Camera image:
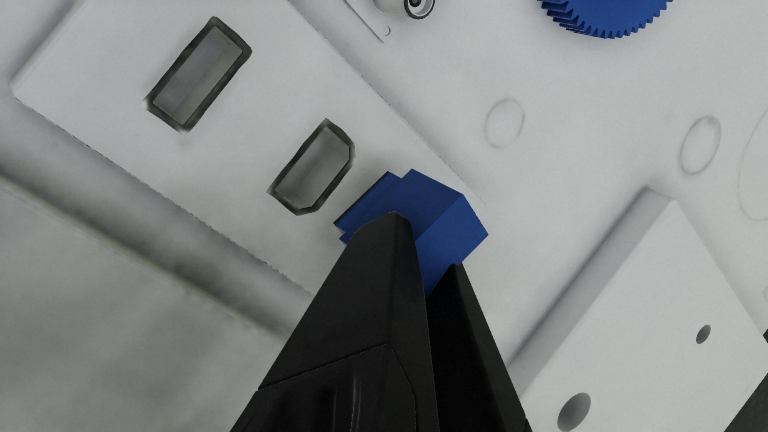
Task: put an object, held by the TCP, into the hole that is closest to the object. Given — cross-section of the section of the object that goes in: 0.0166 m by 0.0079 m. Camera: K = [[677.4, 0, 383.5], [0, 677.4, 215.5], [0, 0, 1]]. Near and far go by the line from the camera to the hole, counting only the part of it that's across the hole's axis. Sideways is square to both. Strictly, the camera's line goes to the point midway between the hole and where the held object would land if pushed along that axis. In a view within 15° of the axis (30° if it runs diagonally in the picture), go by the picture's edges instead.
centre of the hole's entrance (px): [316, 171]
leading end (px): [369, 208]
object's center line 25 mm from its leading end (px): [435, 250]
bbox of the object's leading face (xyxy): [335, 170, 400, 240]
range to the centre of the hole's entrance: 16.6 cm
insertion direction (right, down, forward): [-0.51, -0.36, 0.78]
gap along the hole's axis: 23.2 mm
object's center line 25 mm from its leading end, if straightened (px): [434, 254]
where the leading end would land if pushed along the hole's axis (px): [323, 175]
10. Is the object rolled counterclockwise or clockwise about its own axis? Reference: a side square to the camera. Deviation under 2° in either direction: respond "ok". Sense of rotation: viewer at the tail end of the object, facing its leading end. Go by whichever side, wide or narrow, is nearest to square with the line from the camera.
clockwise
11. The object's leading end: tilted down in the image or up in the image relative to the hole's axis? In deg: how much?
down, 1.3°
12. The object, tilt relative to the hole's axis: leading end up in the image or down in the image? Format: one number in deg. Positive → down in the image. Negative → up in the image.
1.3
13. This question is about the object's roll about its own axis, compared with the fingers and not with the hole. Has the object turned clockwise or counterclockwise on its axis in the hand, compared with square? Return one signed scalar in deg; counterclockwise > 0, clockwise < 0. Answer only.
-14.2
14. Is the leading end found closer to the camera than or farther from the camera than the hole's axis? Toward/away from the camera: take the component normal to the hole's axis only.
farther
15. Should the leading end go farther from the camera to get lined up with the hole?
no
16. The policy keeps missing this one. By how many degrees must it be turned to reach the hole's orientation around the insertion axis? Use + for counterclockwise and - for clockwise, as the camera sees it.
10.4°
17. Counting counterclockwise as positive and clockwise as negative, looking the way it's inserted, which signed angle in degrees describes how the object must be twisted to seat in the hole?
10.4°
